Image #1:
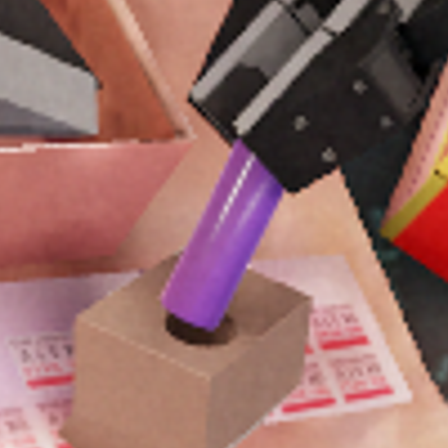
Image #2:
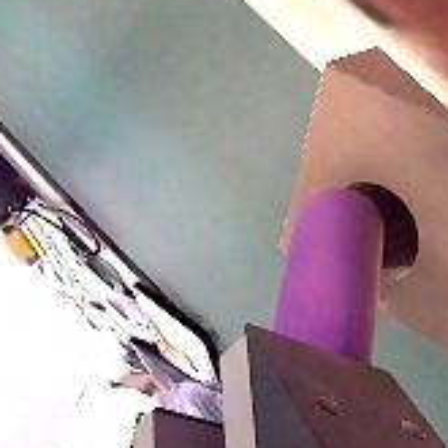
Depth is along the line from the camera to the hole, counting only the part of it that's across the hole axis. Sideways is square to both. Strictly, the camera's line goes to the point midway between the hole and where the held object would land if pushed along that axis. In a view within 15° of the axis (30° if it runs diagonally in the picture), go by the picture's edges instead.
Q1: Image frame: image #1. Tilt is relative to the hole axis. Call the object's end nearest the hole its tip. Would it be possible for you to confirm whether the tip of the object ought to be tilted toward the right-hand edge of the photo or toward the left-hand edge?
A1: It ought to be tilted toward the right-hand edge.

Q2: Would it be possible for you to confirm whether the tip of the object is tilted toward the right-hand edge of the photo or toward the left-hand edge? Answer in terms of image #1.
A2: It is tilted toward the left-hand edge.

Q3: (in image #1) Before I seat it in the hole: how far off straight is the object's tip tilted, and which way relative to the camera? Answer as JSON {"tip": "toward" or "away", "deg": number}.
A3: {"tip": "toward", "deg": 22}

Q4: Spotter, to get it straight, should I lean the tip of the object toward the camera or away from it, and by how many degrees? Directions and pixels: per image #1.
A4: Away from the camera, 22°

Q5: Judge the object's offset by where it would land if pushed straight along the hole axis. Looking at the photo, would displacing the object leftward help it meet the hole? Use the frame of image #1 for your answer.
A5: No

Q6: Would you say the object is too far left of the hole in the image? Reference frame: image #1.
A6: Yes

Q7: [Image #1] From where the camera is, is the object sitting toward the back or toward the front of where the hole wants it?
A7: front
